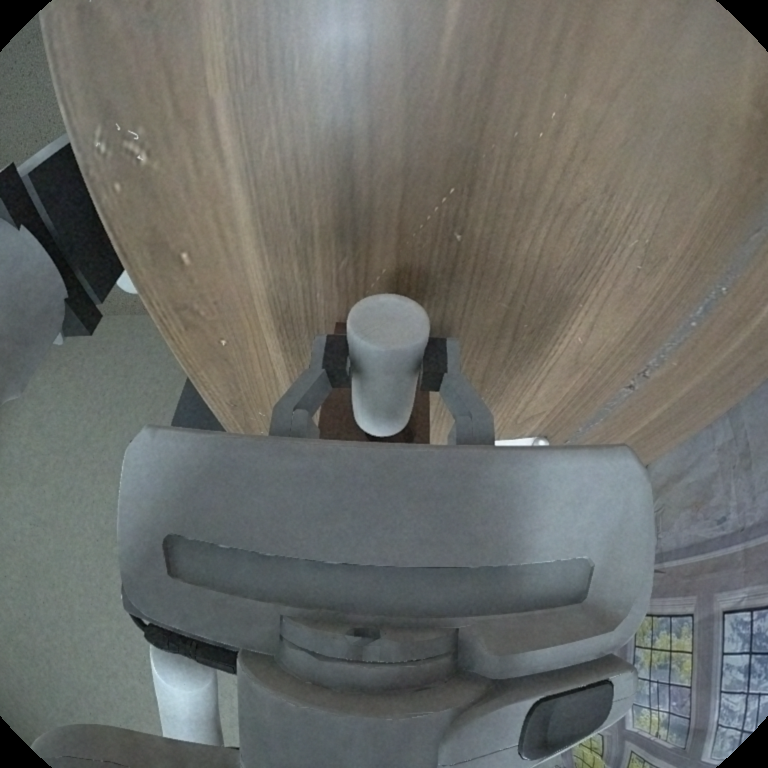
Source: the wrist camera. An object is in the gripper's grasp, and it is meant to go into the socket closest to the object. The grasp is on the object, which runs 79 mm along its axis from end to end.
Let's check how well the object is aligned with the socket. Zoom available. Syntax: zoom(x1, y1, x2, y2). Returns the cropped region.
zoom(260, 250, 480, 470)
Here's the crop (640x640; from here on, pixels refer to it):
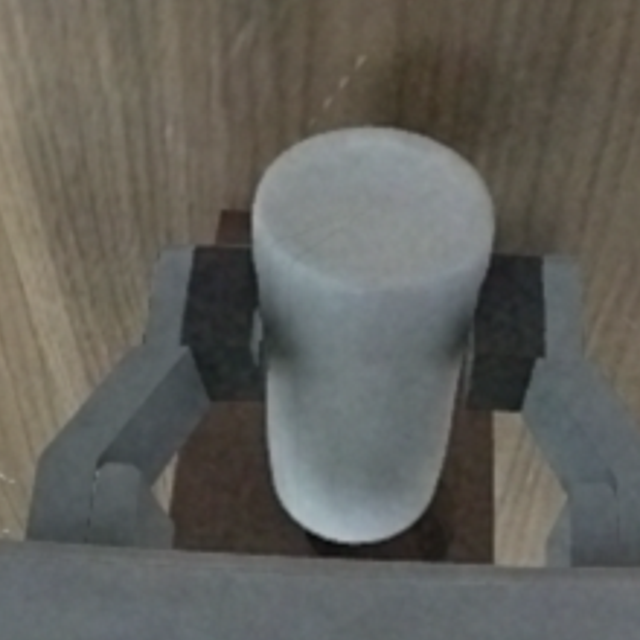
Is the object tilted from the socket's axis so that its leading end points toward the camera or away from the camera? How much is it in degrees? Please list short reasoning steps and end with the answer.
Leading end at [354, 475]
50 mm back along its center line: [365, 328]
If it were straight, that would be at [368, 322]
The difference has a component of 7.0 px toward the camera
At about 5.33 px/mm, that's 7.0 / 5.33 = 1.3 mm
Its tail end leans asin(1.3 / 50) = 1° that way, so its leading end points away from the camera
Answer: away, 1 deg
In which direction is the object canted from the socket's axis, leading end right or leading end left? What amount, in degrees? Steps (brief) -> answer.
Leading end at [354, 475]
50 mm back along its center line: [365, 328]
If it were straight, that would be at [368, 322]
The difference has a component of 2.3 px left
At about 6.61 px/mm, that's 2.3 / 6.61 = 0.3 mm
Its tail end leans asin(0.3 / 50) = 0° that way
Answer: 0 deg
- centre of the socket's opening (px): [380, 514]
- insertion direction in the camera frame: [-0.05, 0.54, 0.84]
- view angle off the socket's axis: 26 deg
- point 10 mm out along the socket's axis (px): [383, 493]
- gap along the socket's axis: 16.6 mm
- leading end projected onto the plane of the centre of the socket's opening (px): [351, 512]
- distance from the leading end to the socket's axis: 6.0 mm
